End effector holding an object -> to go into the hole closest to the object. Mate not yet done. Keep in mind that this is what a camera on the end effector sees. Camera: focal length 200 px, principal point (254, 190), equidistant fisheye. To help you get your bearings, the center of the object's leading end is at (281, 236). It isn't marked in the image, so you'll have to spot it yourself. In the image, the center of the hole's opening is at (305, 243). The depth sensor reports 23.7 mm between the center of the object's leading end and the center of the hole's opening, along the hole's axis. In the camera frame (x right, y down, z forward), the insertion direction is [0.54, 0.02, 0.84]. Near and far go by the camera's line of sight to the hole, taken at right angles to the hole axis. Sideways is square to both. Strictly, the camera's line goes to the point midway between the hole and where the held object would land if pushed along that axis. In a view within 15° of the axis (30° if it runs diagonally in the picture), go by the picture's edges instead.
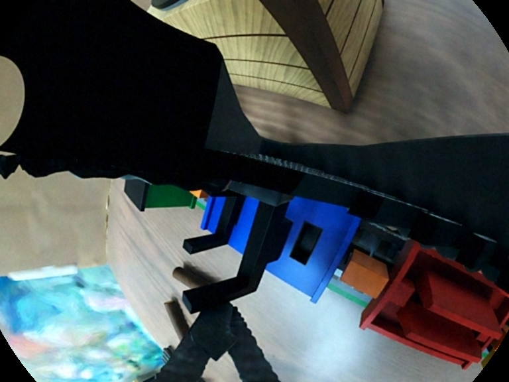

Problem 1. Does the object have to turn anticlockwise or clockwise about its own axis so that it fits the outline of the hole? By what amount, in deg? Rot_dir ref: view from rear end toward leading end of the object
anticlockwise, 0.4°
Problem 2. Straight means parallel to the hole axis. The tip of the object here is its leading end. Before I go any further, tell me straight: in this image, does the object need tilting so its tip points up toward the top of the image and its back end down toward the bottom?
Yes
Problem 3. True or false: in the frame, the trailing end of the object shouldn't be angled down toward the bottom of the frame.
False
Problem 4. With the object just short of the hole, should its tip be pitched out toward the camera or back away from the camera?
Back away from the camera
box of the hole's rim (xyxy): [290, 222, 321, 264]
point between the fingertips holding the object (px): (234, 251)
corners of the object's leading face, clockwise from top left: (282, 213), (295, 221), (280, 258), (270, 249)
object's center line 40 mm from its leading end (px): (200, 253)
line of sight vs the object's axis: 40.6°
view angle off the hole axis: 22.3°
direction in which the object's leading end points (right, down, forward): [0.73, 0.02, 0.68]
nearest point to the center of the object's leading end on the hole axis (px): (288, 255)
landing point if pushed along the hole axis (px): (299, 228)
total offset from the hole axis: 9.0 mm
